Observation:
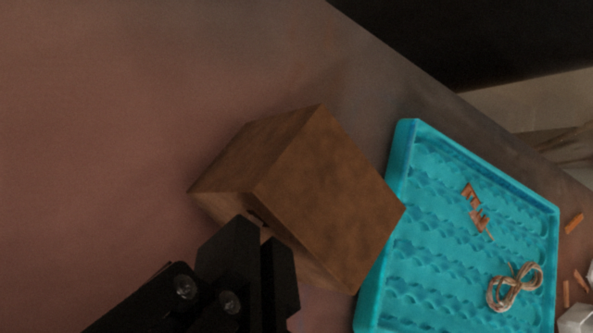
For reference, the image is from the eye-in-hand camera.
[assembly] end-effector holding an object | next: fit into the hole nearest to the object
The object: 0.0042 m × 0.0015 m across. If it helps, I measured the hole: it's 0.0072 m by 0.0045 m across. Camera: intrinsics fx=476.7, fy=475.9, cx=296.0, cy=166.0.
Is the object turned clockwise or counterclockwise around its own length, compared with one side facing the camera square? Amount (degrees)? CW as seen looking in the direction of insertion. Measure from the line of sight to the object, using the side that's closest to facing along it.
Can't tell exactly from this view: somewhere between 34° clockwise and 4° clockwise. I'd look again from closer, or from another side.
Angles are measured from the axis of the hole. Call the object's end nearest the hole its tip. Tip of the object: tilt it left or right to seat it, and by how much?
Right by 8°
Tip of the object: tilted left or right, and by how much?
Left by 8°
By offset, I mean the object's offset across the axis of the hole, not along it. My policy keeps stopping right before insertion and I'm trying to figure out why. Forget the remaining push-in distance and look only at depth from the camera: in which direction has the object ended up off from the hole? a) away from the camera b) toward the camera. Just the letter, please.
b
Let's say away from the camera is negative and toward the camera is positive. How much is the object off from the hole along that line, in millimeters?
+3.1 mm
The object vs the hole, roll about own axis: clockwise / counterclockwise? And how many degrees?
Unclear from this view: somewhere between 9° clockwise and 20° counterclockwise. I'd look again from closer, or from another side.
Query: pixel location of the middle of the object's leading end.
(256, 218)
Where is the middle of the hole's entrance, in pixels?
(257, 218)
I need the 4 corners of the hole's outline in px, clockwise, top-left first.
(245, 209), (253, 210), (270, 227), (261, 226)
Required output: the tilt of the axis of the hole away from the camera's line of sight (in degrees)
73°
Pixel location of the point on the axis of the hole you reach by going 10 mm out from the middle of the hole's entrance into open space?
(235, 247)
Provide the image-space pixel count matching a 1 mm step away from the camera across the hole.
1.1
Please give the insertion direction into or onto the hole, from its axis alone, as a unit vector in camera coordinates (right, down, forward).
[0.55, -0.72, 0.43]
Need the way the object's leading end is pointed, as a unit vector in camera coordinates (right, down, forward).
[0.44, -0.80, 0.41]
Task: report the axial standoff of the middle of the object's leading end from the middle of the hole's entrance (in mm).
1.1 mm
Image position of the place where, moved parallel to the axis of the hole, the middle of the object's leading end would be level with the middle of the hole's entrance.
(259, 215)
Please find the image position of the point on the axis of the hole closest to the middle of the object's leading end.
(255, 221)
